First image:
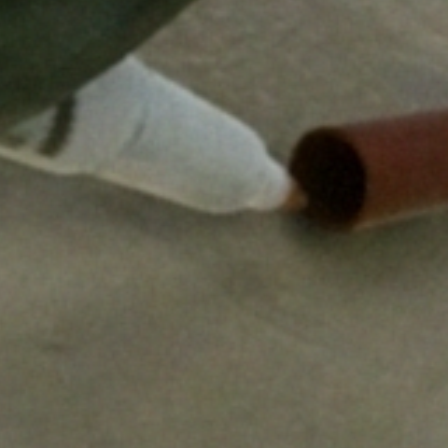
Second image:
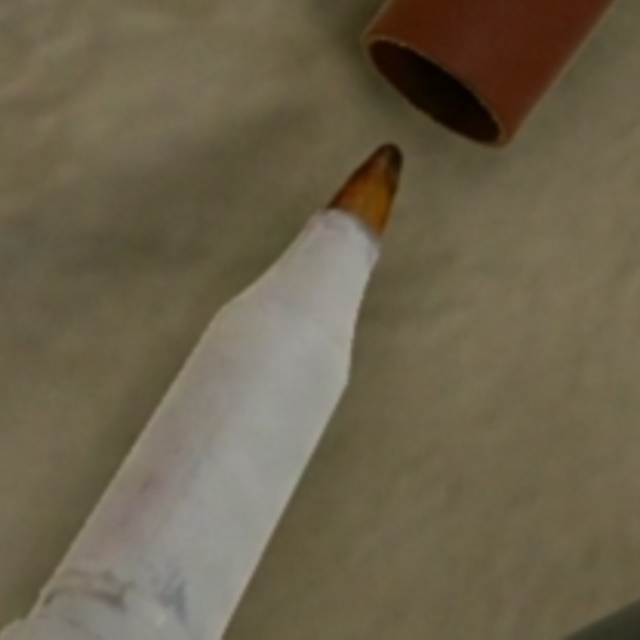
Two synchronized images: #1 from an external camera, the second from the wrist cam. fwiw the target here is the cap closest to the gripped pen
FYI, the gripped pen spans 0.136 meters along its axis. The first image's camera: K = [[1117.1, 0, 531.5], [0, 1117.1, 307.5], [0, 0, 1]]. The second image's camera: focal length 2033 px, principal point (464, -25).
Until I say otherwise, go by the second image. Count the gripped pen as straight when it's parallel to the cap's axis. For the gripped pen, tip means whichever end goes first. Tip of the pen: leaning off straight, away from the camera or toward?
Away

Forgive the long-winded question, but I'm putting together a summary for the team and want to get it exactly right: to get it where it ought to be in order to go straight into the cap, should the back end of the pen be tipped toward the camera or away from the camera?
Away

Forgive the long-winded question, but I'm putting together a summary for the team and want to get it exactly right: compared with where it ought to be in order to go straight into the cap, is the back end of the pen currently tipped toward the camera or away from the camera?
Toward

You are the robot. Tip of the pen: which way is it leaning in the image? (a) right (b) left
b

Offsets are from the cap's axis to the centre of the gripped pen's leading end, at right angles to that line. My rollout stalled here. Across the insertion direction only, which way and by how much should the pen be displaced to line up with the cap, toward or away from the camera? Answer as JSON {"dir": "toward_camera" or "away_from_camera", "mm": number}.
{"dir": "toward_camera", "mm": 2}

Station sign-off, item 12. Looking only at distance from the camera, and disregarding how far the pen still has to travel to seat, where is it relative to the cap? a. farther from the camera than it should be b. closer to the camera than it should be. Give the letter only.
a
